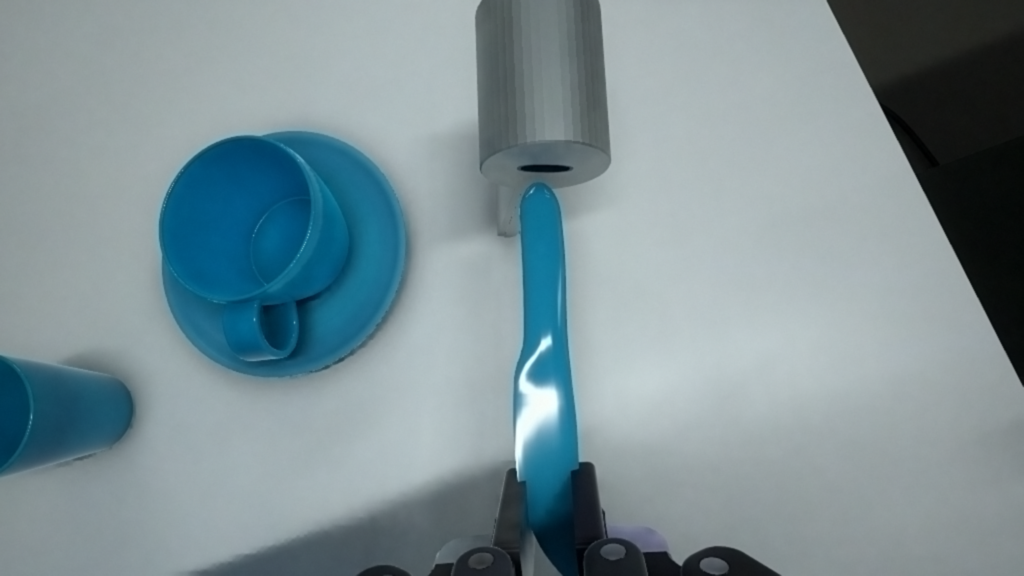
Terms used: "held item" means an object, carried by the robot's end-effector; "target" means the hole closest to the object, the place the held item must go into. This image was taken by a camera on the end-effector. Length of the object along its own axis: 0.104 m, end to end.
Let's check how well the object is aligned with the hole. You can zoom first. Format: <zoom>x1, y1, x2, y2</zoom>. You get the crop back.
<zoom>440, 130, 690, 380</zoom>
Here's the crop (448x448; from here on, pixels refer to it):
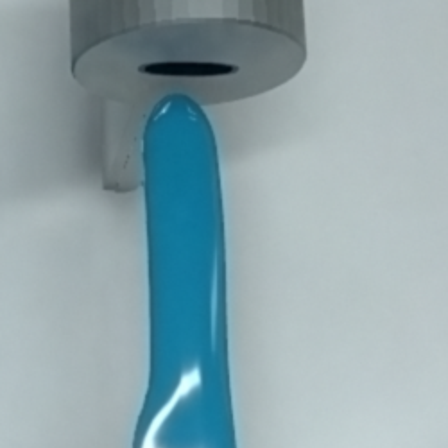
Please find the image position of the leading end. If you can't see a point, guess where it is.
[176, 96]
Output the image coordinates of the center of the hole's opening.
[188, 69]
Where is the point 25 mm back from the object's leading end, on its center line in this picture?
[184, 250]
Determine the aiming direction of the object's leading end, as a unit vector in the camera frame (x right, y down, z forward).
[-0.04, -0.98, 0.20]
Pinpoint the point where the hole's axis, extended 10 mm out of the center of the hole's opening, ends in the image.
[191, 131]
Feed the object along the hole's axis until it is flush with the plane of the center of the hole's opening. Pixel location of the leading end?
[176, 80]
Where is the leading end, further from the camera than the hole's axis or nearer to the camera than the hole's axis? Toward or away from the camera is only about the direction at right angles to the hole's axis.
further
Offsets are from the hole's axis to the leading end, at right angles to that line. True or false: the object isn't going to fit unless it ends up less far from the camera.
True
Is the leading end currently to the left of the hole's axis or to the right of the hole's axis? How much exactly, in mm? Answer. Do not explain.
left, 2.0 mm
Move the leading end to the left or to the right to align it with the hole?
right
